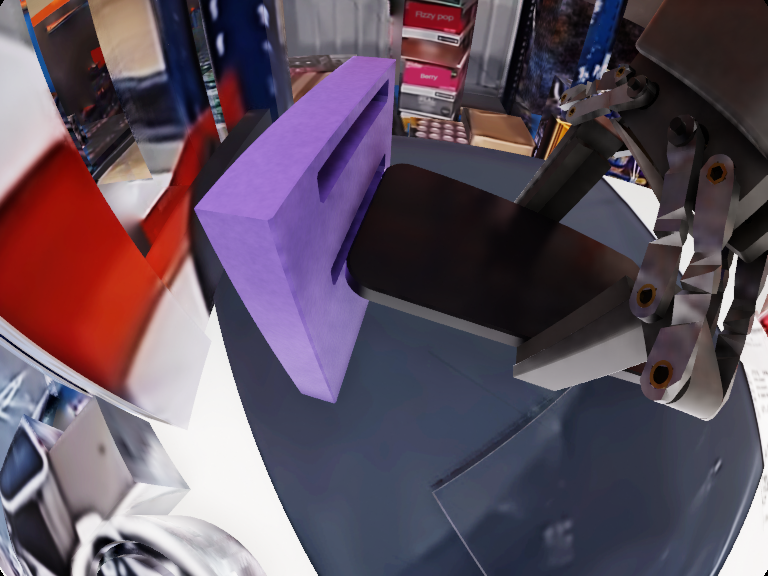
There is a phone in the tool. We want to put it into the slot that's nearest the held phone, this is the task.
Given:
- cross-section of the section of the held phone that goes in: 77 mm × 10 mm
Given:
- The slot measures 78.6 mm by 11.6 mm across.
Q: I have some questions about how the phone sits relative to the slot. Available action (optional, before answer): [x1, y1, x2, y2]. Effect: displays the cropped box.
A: [260, 0, 690, 430]
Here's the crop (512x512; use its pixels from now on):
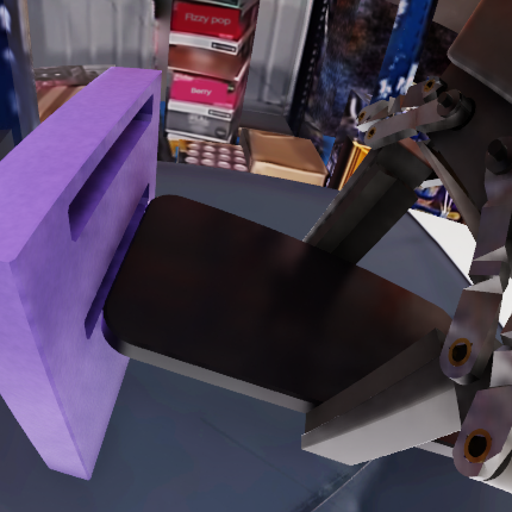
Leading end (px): (127, 252)
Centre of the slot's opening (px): (122, 248)
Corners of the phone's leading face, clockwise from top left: (152, 194), (147, 212), (96, 329), (99, 311)
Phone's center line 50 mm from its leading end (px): (259, 298)
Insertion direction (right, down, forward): [-0.97, -0.22, 0.11]
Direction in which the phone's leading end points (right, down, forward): [-0.95, -0.31, -0.02]
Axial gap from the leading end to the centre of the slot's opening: 2.7 mm
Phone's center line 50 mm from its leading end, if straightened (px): (267, 282)
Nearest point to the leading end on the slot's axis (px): (129, 250)
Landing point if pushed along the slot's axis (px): (120, 251)
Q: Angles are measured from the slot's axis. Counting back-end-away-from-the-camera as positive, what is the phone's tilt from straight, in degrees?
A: 6 degrees
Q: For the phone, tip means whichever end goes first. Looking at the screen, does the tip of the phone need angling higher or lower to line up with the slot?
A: Lower
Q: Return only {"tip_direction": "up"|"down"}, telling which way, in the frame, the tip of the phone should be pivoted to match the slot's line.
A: {"tip_direction": "down"}
